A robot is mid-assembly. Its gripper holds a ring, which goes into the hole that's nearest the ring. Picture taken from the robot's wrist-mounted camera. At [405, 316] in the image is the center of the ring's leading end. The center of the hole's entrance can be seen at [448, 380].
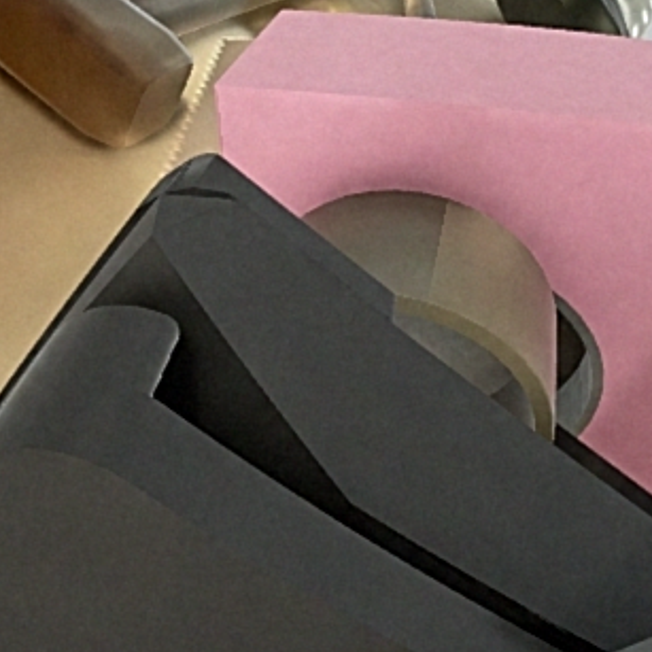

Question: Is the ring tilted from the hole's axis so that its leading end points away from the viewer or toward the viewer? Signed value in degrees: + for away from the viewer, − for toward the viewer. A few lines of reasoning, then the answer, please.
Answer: Leading end at [405, 316]
10 mm back along its center line: [397, 352]
If it were straight, that would be at [397, 351]
The difference has a component of 0.2 px away from the viewer
At about 4.07 px/mm, that's 0.2 / 4.07 = 0.0 mm
Its rear end leans asin(0.0 / 10) = 0° that way
Answer: 0
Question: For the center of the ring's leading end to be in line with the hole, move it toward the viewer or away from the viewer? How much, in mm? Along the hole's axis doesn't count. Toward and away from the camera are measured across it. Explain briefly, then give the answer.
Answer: Leading end at [405, 316], hole at [448, 380]
Gap along the axis ≈ 2.7 mm
Pushed straight in, it lands at [408, 307]
Its miss has a component of 63.6 px toward the viewer
Scale that way ≈ 3.75 px/mm
Offset = 63.6 / 3.75 = 17.0 mm
Answer: Away, 17.0 mm
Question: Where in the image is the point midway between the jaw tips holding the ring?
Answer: [398, 345]
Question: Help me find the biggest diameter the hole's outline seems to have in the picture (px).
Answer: 285 px
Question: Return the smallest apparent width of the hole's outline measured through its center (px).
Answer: 203 px
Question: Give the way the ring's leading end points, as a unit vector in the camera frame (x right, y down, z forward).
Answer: [0.17, -0.53, 0.83]
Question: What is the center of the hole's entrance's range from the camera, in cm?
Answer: 16.6 cm
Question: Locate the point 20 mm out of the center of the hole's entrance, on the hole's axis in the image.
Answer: [435, 454]
